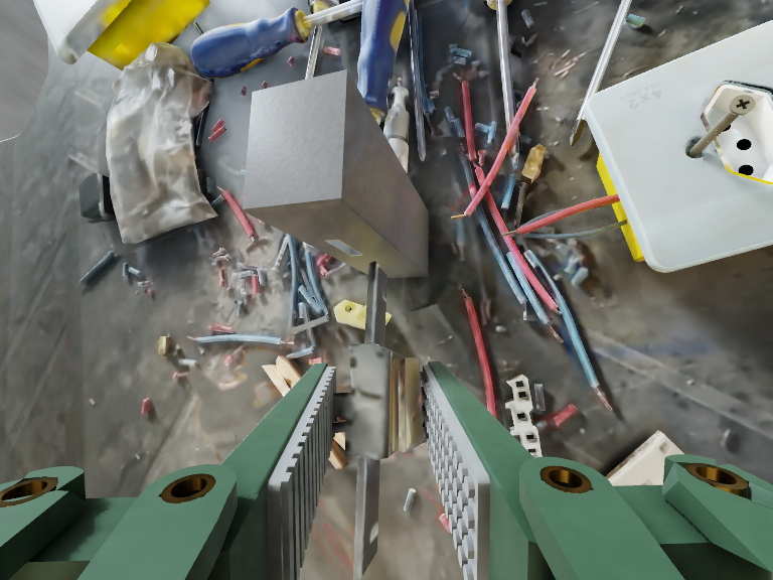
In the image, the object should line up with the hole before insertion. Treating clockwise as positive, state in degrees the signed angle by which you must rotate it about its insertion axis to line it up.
-4°

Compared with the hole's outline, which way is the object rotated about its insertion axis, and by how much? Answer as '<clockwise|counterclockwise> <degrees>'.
clockwise 4

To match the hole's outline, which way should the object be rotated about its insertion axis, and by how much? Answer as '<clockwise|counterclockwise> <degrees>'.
counterclockwise 4

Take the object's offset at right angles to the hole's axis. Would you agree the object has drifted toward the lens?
Yes

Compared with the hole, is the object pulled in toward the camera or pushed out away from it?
Pulled in

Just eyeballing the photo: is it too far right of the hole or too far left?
It's too far right.

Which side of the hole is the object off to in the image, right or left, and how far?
Right, 13 mm

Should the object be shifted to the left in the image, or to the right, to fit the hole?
It should be shifted to the left.

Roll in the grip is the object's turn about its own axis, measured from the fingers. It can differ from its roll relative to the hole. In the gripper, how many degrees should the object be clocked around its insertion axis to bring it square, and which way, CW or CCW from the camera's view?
15° CW

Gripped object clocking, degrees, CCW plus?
+15°

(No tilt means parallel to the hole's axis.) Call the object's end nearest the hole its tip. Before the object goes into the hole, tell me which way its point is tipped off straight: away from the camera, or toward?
Away
